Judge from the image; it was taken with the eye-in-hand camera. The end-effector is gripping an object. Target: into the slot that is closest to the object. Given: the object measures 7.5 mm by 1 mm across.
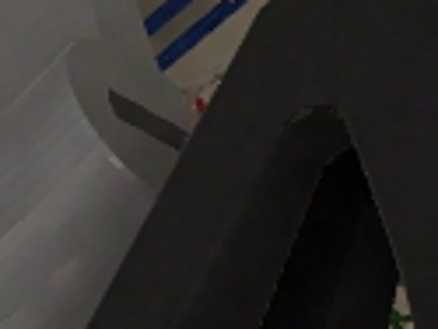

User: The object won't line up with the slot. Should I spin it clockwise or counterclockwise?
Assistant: Spin it 8° counterclockwise.
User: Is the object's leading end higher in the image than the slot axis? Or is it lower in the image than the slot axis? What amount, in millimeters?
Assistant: Lower, 2.1 mm
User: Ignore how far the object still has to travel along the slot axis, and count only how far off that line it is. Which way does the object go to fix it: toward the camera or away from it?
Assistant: Toward the camera, 1.8 mm.
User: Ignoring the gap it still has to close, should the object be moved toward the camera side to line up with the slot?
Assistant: Yes
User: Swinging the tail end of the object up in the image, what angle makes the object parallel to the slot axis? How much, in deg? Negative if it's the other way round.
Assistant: +12
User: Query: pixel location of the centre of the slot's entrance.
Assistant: (154, 125)
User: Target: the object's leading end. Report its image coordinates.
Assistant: (191, 126)
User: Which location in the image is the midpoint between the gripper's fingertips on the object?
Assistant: (375, 5)
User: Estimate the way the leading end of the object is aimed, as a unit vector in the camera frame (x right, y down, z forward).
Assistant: [-0.80, 0.48, 0.36]
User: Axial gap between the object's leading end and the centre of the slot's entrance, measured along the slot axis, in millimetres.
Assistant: 1.5 mm
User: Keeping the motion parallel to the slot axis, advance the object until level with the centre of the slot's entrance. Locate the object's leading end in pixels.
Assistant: (178, 138)
